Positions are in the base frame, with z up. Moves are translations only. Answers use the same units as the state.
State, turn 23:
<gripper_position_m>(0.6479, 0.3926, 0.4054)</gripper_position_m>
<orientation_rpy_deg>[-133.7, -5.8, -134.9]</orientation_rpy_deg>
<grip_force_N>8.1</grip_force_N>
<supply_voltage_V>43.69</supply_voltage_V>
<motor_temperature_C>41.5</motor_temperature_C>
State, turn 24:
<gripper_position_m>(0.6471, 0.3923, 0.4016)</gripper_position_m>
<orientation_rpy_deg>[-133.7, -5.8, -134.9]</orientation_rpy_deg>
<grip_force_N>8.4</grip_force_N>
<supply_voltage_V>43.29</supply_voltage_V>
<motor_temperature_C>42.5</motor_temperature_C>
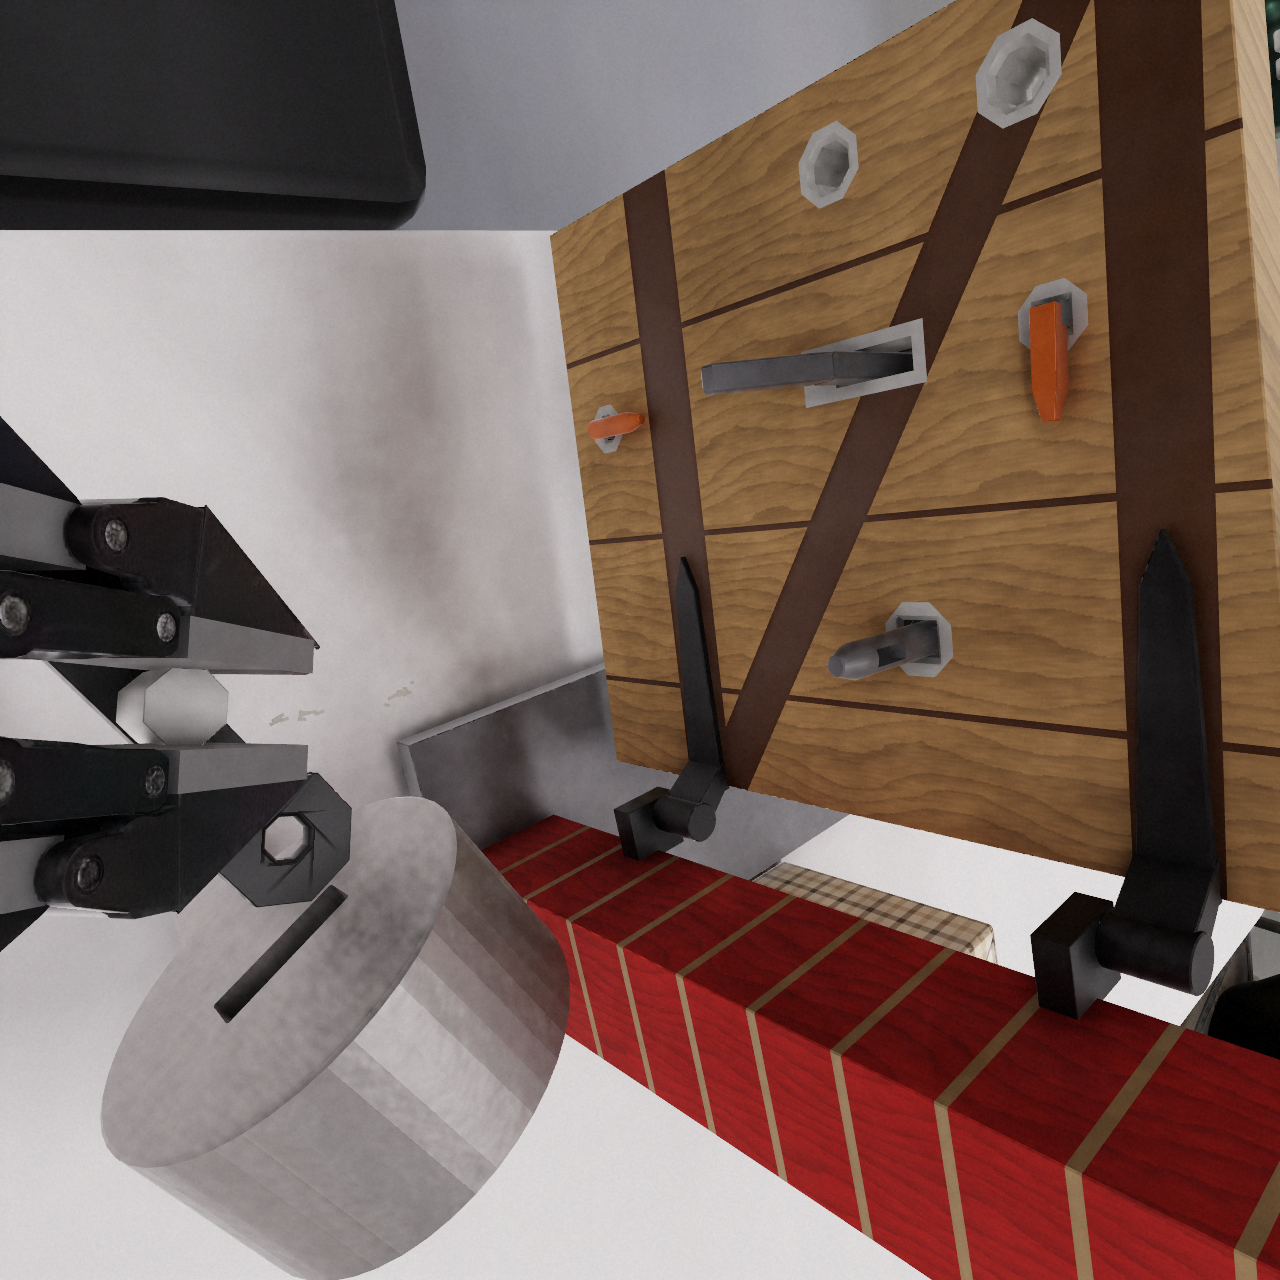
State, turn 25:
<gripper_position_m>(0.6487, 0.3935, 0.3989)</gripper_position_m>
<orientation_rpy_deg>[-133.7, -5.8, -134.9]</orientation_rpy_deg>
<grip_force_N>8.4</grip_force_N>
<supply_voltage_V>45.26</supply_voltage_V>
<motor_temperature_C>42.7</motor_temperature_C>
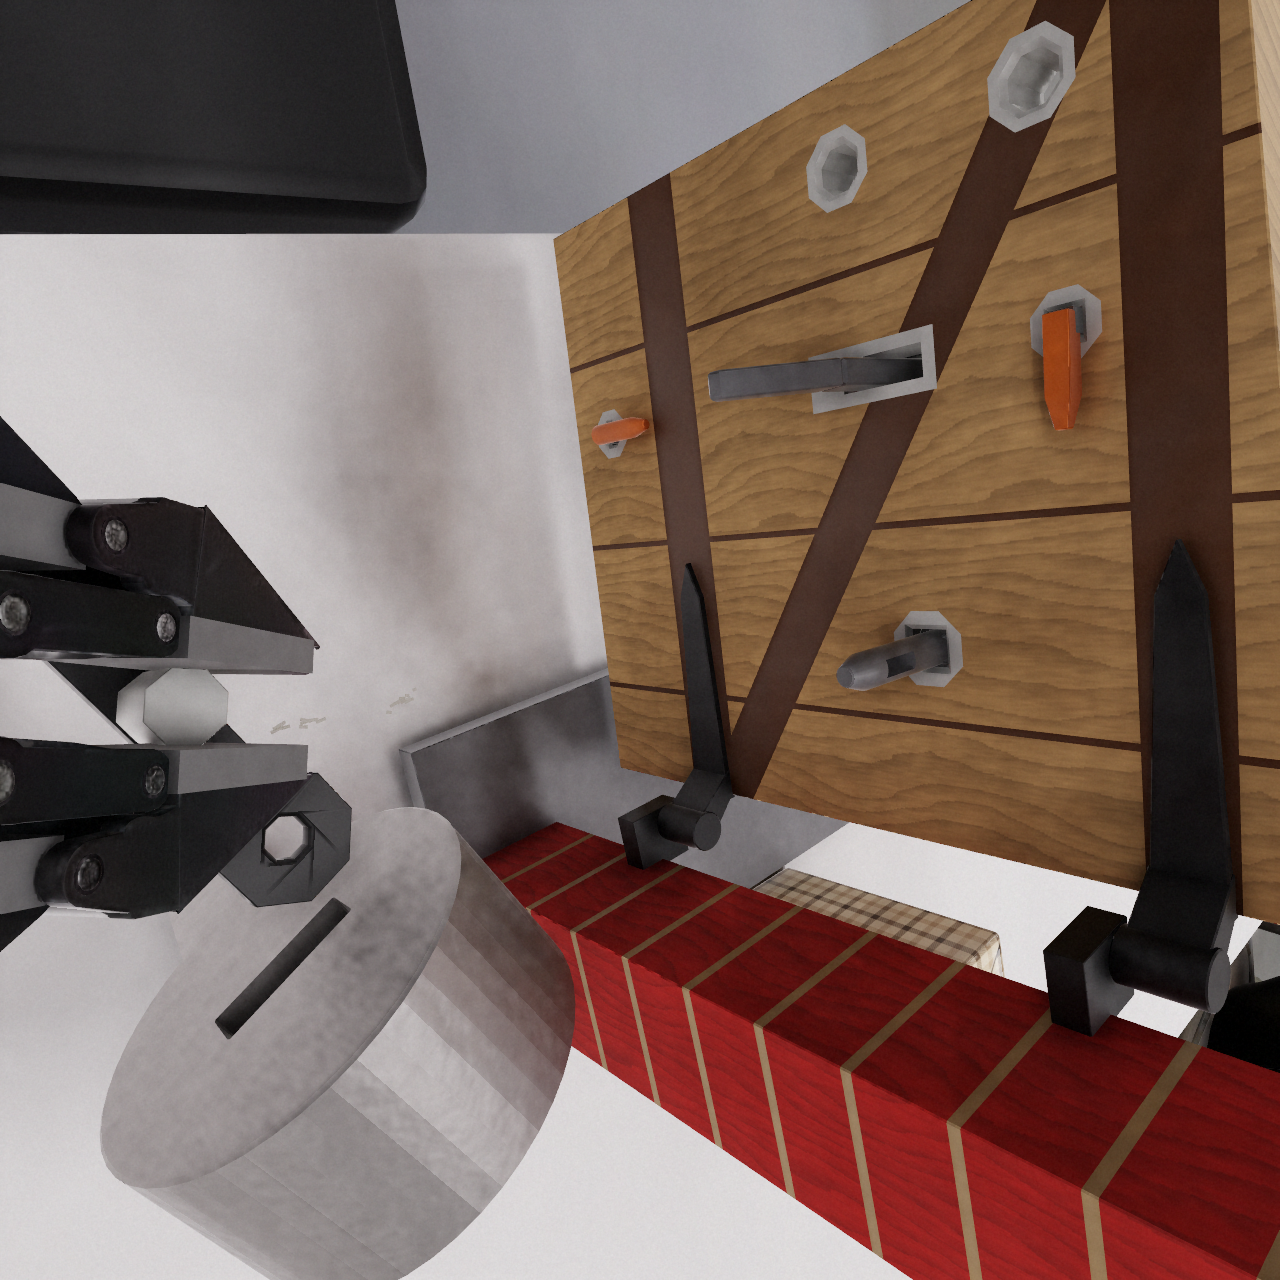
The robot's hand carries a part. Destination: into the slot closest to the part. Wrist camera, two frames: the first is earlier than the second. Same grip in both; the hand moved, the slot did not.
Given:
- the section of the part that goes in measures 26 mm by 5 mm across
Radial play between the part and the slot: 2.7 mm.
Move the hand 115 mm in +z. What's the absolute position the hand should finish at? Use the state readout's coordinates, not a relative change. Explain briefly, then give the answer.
Now at (0.6487, 0.3935, 0.3989)
Move by (0.0000, 0.0000, 0.1150)
x: 0.6487 + 0.0000 = 0.6487
y: 0.3935 + 0.0000 = 0.3935
z: 0.3989 + 0.1150 = 0.5139
=> (0.6487, 0.3935, 0.5139)
